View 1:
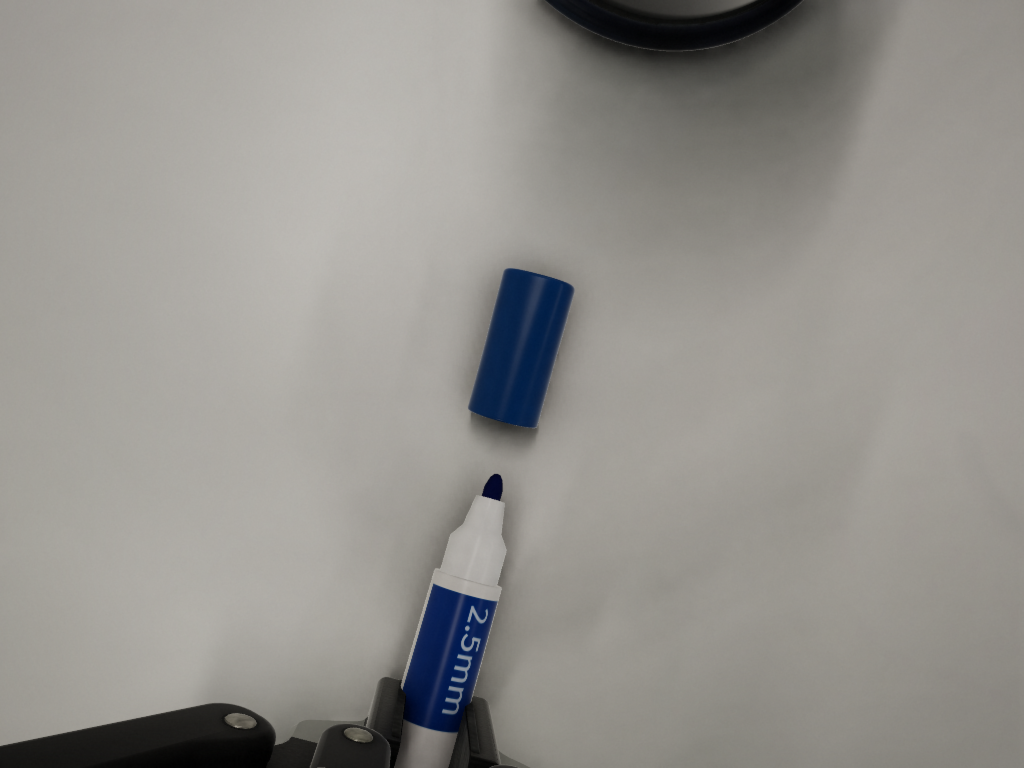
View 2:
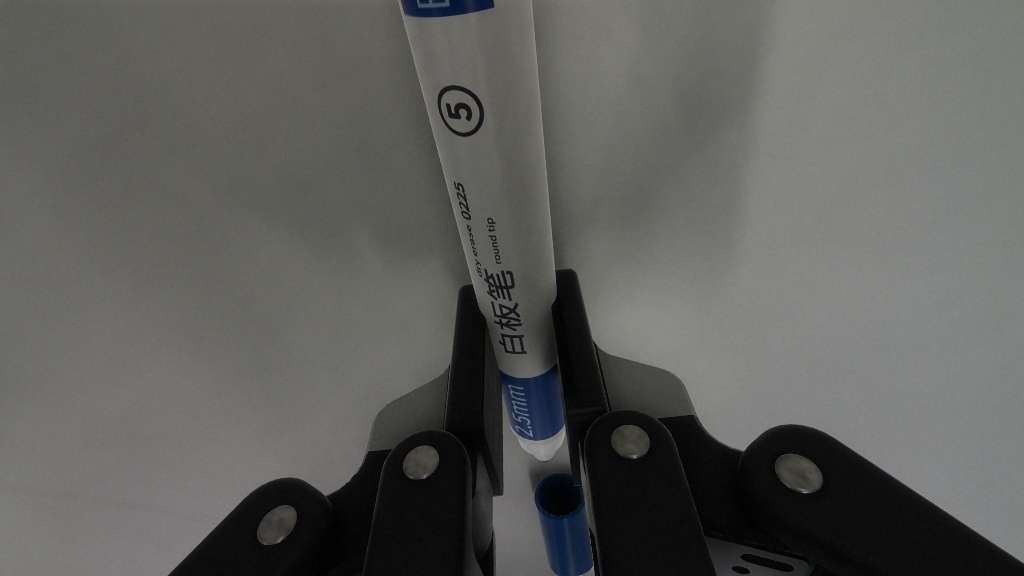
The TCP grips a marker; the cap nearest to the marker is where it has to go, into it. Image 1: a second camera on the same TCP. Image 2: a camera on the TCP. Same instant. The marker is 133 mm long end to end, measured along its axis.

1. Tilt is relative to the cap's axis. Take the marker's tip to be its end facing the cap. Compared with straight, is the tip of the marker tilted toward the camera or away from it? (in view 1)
The tip is tilted 14° away from the camera.
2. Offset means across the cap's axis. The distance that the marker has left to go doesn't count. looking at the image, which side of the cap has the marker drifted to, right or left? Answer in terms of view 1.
right
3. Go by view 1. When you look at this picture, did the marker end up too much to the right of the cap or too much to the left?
right
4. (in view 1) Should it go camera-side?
Yes.
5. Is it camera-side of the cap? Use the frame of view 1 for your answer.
No.
